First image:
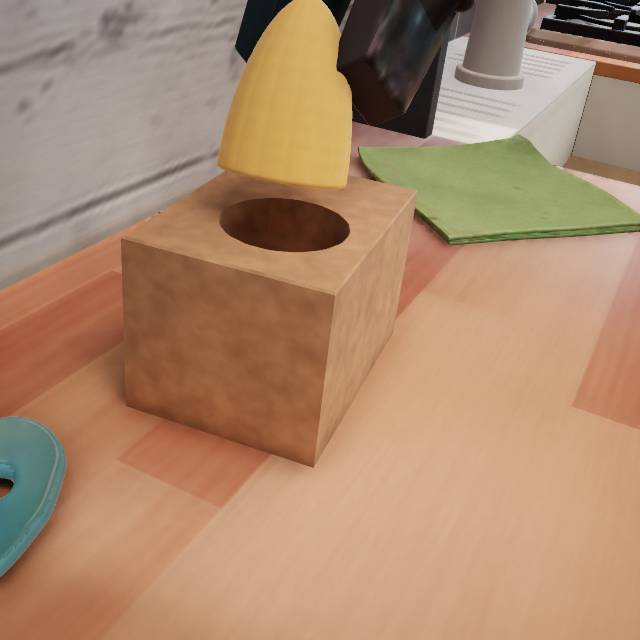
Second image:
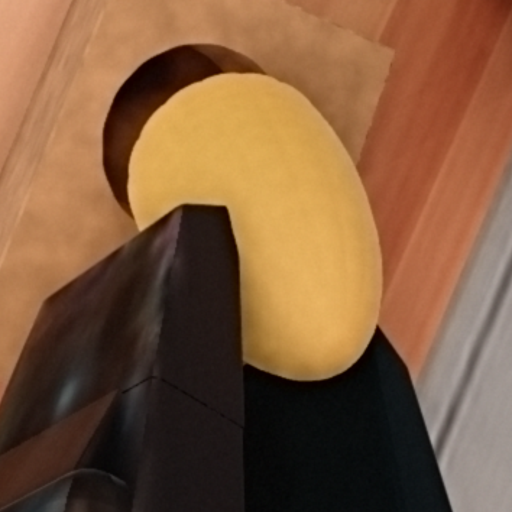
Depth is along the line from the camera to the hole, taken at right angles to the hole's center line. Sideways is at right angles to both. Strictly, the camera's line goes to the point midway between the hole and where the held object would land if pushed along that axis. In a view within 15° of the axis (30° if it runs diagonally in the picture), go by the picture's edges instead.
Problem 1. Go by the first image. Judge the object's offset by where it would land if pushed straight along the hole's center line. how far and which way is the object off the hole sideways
2 mm left
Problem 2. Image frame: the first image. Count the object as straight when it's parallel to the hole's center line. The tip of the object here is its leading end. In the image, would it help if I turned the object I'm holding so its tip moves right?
Yes
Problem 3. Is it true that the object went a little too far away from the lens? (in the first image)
Yes
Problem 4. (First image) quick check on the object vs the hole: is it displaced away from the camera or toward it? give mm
away from the camera, 3 mm
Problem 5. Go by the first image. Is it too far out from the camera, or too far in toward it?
Too far out from the camera, 3 mm.
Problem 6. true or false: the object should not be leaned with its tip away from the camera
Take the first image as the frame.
false
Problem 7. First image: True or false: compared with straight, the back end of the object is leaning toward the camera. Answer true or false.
false
